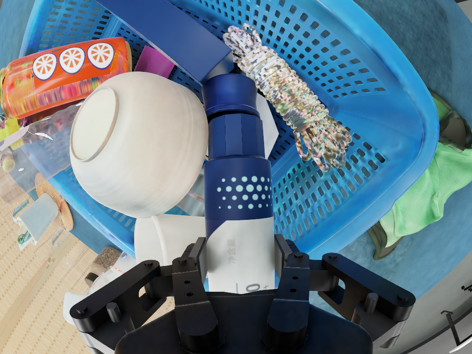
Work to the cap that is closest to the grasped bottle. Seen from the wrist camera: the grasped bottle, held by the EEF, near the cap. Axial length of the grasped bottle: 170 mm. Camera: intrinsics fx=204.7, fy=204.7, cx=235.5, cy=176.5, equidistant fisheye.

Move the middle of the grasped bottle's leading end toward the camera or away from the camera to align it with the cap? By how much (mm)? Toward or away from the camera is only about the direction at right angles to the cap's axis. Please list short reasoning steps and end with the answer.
Leading end at [235, 124], cap at [230, 122]
Gap along the axis ≈ 5.3 mm
Pushed straight in, it lands at [235, 118]
Its miss has a component of 3.7 px toward the camera
Scale that way ≈ 0.51 px/mm
Offset = 3.7 / 0.51 = 7.3 mm
Answer: away, 7.3 mm
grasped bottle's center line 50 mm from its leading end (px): [238, 190]
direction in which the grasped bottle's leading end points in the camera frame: [-0.04, -0.99, 0.12]
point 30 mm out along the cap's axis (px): [232, 158]
